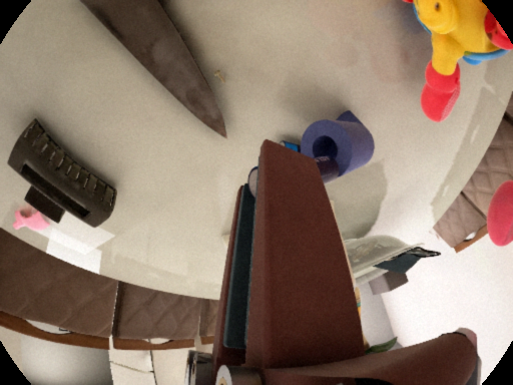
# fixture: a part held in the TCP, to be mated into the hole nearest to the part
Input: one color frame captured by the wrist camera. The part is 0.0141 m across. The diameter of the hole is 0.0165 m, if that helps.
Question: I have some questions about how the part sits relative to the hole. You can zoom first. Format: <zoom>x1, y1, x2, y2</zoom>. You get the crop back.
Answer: <zoom>270, 100, 400, 230</zoom>
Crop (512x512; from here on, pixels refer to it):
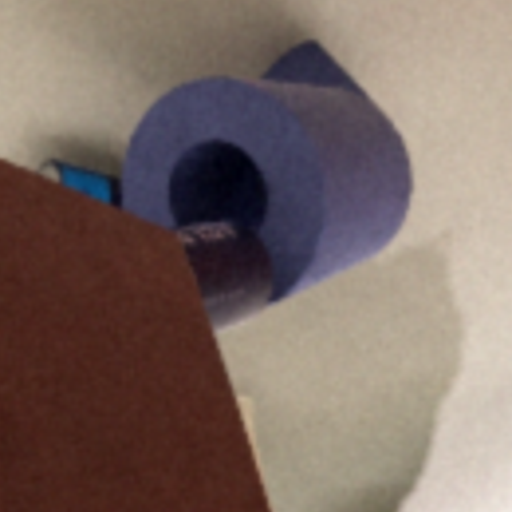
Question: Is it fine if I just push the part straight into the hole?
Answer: Not yet. Tilt the part's back end 3° down in the image, pivoting on its leading end. Move the part 10.7 mm up in the image and 2.9 mm away from the camera. Then slide it straight in.
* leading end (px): (229, 273)
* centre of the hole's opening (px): (216, 197)
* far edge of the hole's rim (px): (170, 211)
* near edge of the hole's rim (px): (265, 182)
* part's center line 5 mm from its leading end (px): (211, 277)
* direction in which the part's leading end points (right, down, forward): [0.76, -0.20, 0.62]
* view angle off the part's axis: 31°
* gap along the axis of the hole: 7.3 mm
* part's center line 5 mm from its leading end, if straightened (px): (212, 279)
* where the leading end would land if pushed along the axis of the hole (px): (252, 265)
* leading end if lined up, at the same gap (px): (191, 201)
